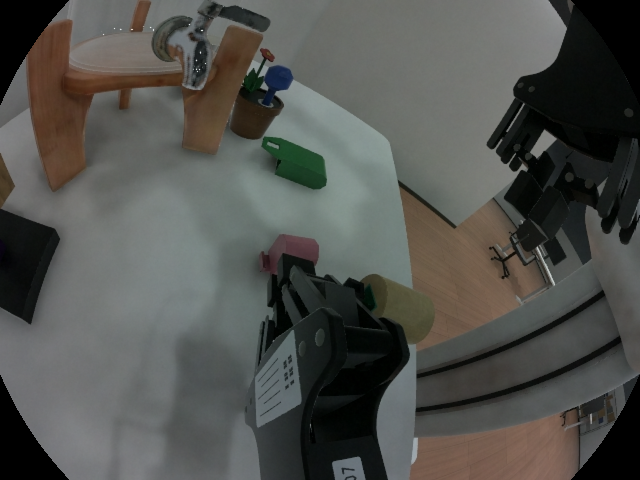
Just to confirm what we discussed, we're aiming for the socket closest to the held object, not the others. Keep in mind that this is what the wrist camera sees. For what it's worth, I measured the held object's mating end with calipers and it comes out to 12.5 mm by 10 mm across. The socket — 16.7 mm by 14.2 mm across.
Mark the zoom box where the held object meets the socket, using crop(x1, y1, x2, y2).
crop(320, 240, 420, 340)
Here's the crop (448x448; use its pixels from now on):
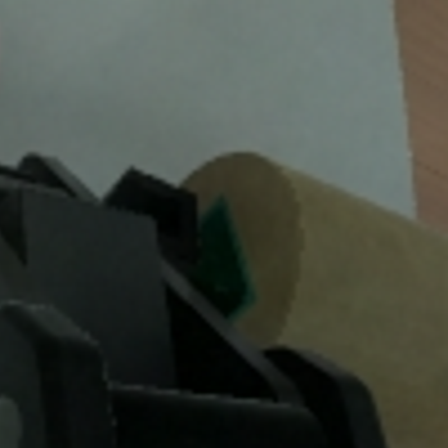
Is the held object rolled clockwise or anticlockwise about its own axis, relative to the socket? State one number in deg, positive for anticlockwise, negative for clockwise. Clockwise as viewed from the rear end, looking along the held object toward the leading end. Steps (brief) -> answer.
Across its leading end, its midline runs from (159, 268) to (200, 228)
Matched to the socket, that would run from (159, 272) to (200, 225)
So it's rolled about 7° clockwise
Answer: -7
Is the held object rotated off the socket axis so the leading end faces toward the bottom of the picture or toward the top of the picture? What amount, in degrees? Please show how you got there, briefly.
Leading end at (179, 249)
10 mm back along its center line: (116, 223)
If it were straight, that would be at (119, 227)
The difference has a component of 2.6 px toward the top of the picture
At about 7.6 px/mm, that's 2.6 / 7.6 = 0.3 mm
Its rear end leans asin(0.3 / 10) = 2° that way, so its leading end points toward the bottom of the picture
Answer: 2° down
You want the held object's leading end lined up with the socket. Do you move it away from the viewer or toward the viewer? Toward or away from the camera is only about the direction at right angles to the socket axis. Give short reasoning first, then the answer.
Leading end at (179, 249), socket at (201, 282)
Gap along the axis ≈ 2.2 mm
Pushed straight in, it lands at (192, 253)
Its miss has a component of 18.8 px away from the viewer
Scale that way ≈ 4.18 px/mm
Offset = 18.8 / 4.18 = 4.5 mm
Answer: Toward
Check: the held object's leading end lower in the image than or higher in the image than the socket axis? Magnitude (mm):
3.2 mm higher
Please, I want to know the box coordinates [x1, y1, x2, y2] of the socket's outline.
[159, 203, 249, 362]
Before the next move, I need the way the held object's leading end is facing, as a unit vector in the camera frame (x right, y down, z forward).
[0.89, 0.41, 0.20]
